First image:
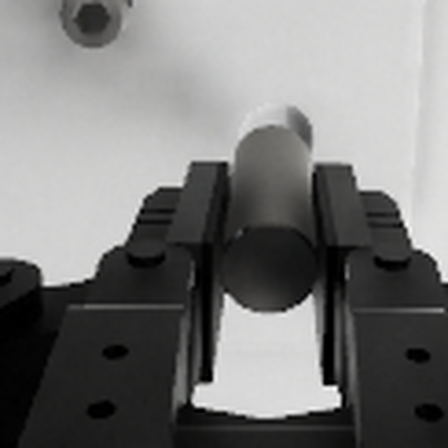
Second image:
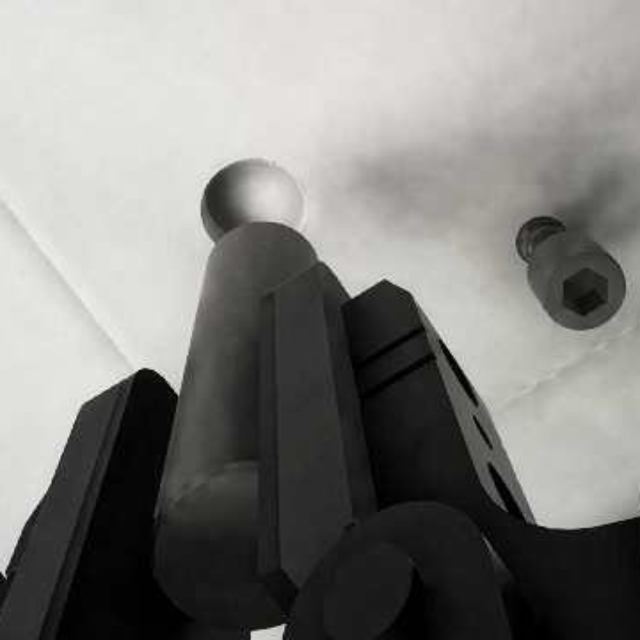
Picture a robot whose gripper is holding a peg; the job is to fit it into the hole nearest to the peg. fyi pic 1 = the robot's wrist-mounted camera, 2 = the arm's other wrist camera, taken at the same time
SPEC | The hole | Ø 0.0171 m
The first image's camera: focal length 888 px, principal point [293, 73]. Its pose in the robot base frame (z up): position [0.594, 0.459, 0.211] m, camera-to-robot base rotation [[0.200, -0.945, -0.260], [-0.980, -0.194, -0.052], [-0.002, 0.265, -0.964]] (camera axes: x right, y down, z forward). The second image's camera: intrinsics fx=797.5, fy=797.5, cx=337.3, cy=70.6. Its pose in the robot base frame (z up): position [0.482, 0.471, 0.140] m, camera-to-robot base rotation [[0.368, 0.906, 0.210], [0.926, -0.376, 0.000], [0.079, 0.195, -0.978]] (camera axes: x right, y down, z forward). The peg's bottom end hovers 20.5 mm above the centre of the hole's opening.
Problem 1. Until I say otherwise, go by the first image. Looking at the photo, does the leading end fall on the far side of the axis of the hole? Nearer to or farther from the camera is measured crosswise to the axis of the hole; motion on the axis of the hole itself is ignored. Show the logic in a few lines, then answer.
The first image: leading end at [271, 160], hole at [276, 138]
The second image: leading end at [263, 273], hole at [254, 209]
Let g be the gap along the axis, d the offset away from the first image's camera, and s the offset to the right in the first image
s ≈ -0.7 mm
In the first image it looks 4.7 mm out along the axis: 0.34 g + 0.94 d = 4.7
In the second image it looks 8.8 mm out along the axis: 0.36 g - 0.77 d + 0.52 s = 8.8
Solving: g = 20.4 mm, d = -2.4 mm
Answer: no
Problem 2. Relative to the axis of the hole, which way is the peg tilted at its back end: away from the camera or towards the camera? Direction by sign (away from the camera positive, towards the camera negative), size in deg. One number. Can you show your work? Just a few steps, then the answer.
Leading end at [271, 160]
30 mm back along its center line: [270, 219]
If it were straight, that would be at [267, 220]
The difference has a component of 1.1 px towards the camera
At about 5.14 px/mm, that's 1.1 / 5.14 = 0.2 mm
Its back end leans asin(0.2 / 30) = 0° that way
Answer: 0
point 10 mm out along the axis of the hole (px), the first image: [275, 153]
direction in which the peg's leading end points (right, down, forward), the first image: [-0.01, -0.26, 0.97]
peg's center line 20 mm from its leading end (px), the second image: [259, 352]
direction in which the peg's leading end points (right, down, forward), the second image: [-0.07, -0.21, 0.98]
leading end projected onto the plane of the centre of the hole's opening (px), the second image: [264, 218]
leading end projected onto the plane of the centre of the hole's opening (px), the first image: [274, 128]
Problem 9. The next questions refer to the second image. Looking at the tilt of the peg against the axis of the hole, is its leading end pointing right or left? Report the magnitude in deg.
1° right
